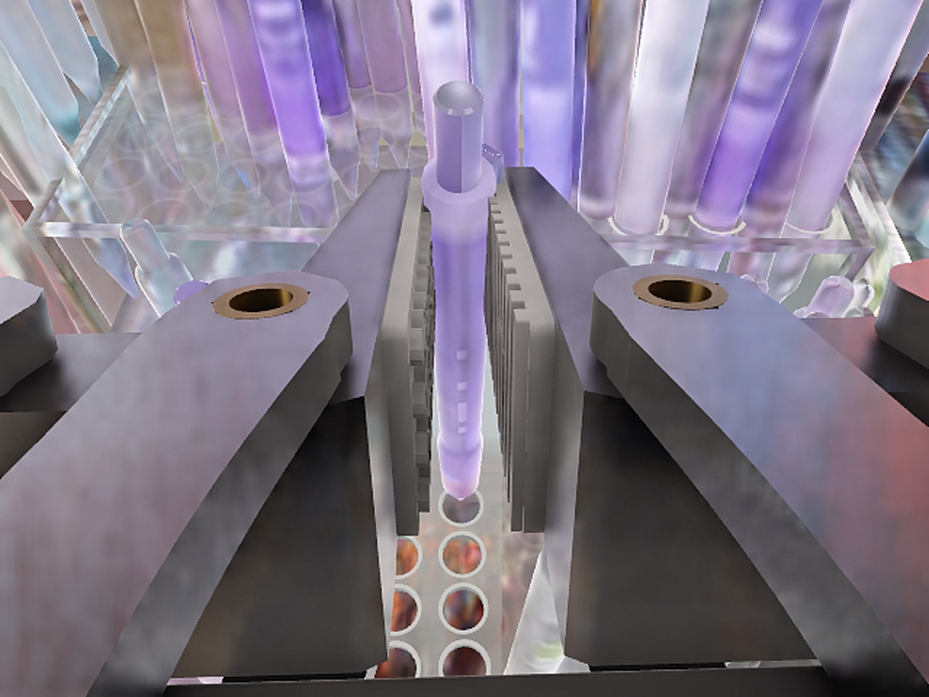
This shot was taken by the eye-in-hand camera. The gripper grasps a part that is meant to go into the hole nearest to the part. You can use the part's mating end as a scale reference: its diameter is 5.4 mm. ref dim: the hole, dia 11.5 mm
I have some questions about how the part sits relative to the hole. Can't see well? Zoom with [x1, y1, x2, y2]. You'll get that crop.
[400, 430, 550, 580]
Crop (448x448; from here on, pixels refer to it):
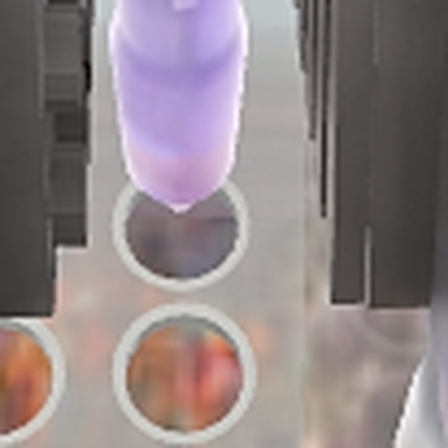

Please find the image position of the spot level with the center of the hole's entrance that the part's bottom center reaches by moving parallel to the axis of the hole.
x=179, y=209

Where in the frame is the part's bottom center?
x=179, y=205

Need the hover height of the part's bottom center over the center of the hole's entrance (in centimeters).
0.11 cm

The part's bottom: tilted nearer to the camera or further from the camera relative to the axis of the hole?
Further

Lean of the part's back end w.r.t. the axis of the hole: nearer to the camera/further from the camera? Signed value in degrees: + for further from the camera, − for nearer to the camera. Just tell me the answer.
-6

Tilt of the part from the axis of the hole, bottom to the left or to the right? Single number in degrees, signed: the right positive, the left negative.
0

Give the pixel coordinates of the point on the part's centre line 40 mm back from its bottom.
x=178, y=51

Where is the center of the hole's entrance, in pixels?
x=181, y=224

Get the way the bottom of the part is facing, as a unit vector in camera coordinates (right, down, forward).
[0.00, 0.51, 0.86]

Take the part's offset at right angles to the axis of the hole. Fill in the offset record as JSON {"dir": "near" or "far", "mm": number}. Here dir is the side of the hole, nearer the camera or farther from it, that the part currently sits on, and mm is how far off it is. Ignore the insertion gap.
{"dir": "far", "mm": 1.5}

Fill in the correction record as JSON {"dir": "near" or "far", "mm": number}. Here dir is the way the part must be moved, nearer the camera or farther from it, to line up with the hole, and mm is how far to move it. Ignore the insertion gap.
{"dir": "near", "mm": 1.5}

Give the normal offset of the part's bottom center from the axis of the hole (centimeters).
0.16 cm
